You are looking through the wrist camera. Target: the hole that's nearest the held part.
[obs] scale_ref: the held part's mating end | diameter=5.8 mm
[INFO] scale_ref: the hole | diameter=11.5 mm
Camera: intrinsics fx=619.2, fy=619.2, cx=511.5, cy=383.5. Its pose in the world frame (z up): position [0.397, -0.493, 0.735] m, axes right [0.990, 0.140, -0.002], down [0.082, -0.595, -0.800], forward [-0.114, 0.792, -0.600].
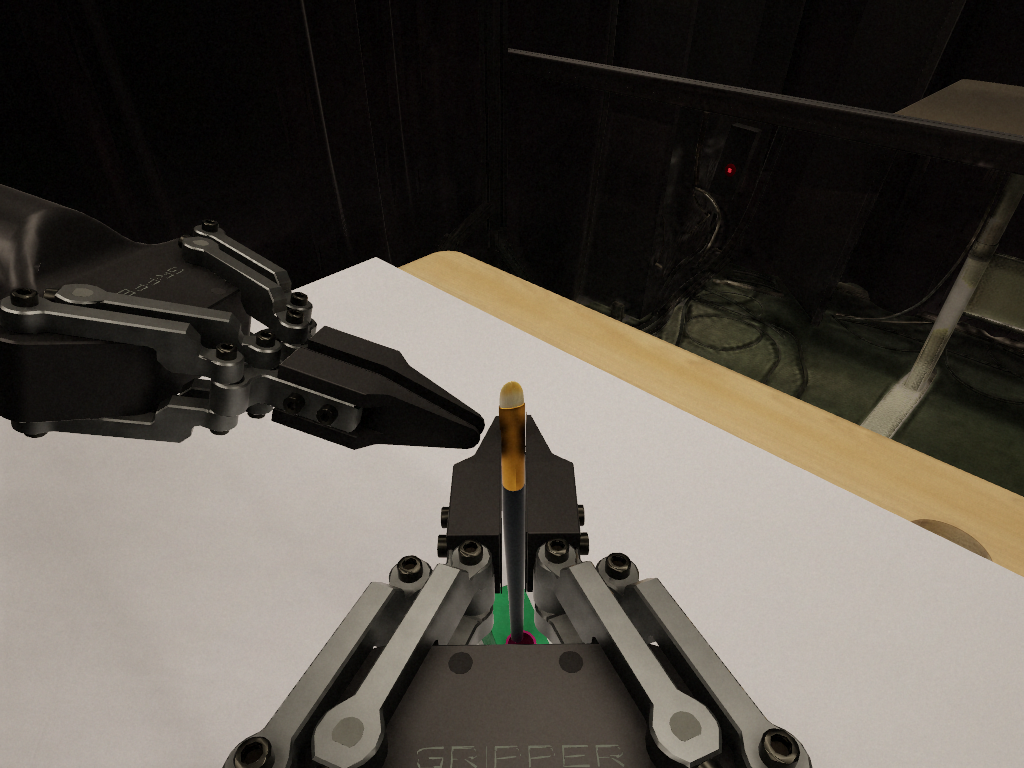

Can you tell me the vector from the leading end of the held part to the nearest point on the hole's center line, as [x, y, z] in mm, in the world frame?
[2.0, -2.2, 0.0]

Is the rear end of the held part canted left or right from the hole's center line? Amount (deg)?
left, 1°

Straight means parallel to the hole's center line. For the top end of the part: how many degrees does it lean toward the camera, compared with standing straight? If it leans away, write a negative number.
+5°

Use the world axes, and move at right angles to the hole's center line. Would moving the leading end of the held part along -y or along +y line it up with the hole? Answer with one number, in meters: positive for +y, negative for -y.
-0.0022

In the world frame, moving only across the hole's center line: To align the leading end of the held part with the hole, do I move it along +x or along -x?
+x

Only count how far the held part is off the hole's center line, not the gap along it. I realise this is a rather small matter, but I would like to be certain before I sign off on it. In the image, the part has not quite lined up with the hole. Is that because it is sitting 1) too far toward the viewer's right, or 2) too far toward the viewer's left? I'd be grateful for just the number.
2

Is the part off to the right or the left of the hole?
It's off to the left.

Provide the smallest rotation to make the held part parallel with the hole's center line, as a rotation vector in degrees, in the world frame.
[-5, 0, 0]

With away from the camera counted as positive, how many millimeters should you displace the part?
-2.4 mm

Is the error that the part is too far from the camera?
Yes
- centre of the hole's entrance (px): (521, 644)
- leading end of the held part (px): (517, 637)
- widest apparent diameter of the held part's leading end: 12 px
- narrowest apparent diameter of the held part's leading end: 12 px
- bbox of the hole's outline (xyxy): [508, 632, 534, 656]
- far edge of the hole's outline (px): (521, 632)
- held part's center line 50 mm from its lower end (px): (515, 577)
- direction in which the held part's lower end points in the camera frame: [0.02, 0.74, 0.67]
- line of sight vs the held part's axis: 26°
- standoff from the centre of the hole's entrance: 0.0011 m
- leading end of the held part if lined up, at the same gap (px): (521, 642)
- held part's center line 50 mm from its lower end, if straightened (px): (517, 567)
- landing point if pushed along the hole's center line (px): (517, 639)
